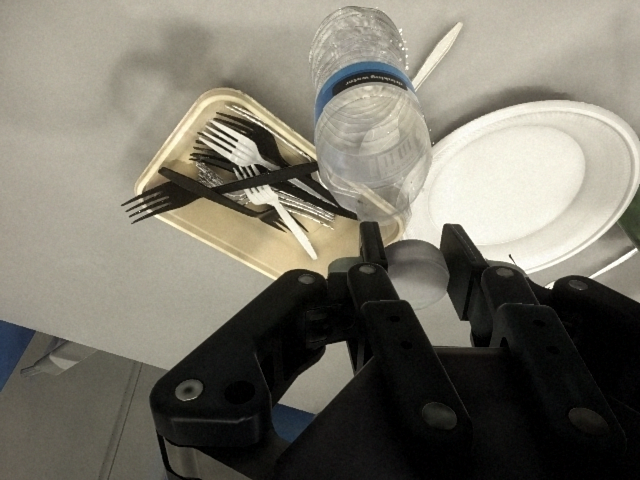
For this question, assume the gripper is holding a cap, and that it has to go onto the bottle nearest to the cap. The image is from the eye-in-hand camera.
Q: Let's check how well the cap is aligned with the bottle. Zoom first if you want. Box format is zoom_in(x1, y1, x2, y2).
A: zoom_in(320, 180, 470, 330)
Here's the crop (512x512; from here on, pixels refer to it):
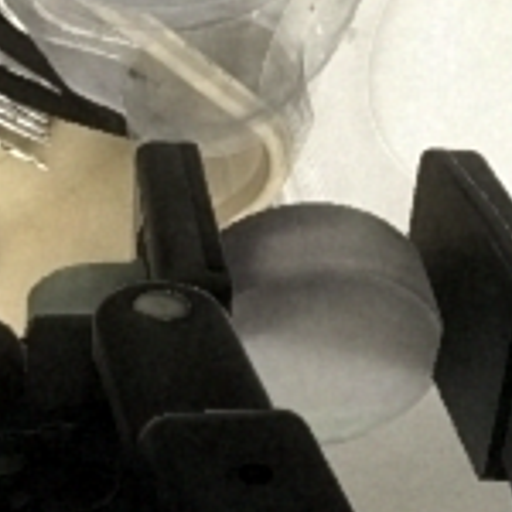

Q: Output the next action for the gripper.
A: Tilt the cap's rear end 6° to the far side, pivoting on its leading end. Move the cap 5.6 mm left and 2.4 mm to the near side. Then push it straight on.
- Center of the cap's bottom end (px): (297, 293)
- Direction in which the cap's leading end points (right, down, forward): [0.01, -0.64, 0.77]
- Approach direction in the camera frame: [-0.01, -0.71, 0.70]
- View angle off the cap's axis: 45°
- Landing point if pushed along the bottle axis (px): (265, 139)
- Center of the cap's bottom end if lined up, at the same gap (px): (248, 288)
